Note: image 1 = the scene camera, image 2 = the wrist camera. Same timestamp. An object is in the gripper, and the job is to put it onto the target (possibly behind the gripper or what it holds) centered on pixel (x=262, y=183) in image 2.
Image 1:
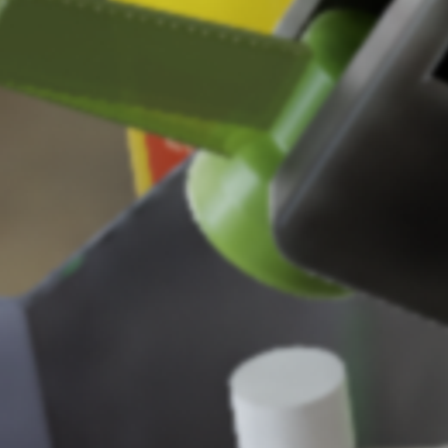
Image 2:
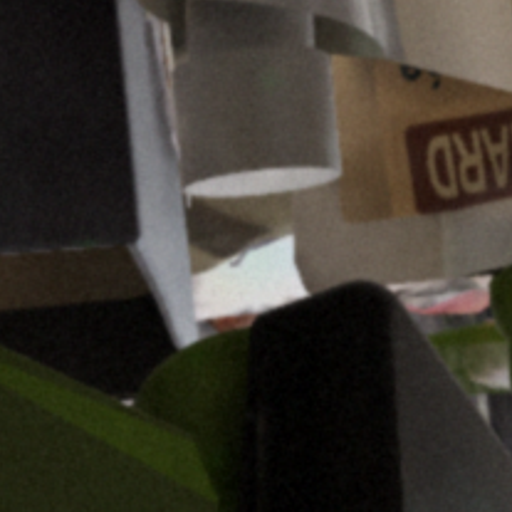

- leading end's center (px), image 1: [274, 239]
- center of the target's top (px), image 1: [287, 376]
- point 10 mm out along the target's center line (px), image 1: [272, 272]
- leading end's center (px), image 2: [277, 392]
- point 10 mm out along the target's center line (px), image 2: [277, 343]
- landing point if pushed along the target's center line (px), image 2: [257, 182]
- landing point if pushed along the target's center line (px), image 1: [293, 375]

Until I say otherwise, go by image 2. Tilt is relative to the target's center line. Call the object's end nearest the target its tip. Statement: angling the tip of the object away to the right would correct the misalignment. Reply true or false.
false

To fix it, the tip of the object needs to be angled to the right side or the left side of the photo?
It needs to be angled to the left side.

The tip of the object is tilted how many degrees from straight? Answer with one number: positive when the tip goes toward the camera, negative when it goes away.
-34°

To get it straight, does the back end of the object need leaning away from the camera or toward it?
Away from the camera

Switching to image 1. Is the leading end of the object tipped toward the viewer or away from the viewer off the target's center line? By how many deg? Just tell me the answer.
away, 13 deg

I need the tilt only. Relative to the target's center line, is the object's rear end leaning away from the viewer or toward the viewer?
toward
